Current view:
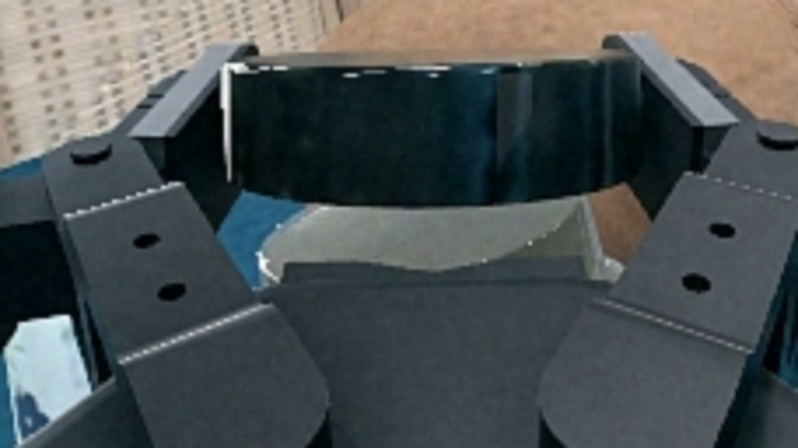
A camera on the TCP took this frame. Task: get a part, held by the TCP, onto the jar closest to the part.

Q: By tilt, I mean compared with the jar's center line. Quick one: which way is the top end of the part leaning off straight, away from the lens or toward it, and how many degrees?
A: Away from the lens, 5.5°
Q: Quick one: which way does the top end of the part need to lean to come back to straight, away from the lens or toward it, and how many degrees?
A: Toward the lens, 5.5°
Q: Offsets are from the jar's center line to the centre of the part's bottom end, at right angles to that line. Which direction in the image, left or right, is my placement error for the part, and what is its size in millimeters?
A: Right, 3.6 mm
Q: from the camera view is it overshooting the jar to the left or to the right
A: to the right
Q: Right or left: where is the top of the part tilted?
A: right
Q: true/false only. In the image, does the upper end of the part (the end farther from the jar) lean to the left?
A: false
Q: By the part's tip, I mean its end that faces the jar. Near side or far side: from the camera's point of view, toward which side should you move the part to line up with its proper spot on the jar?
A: Far side
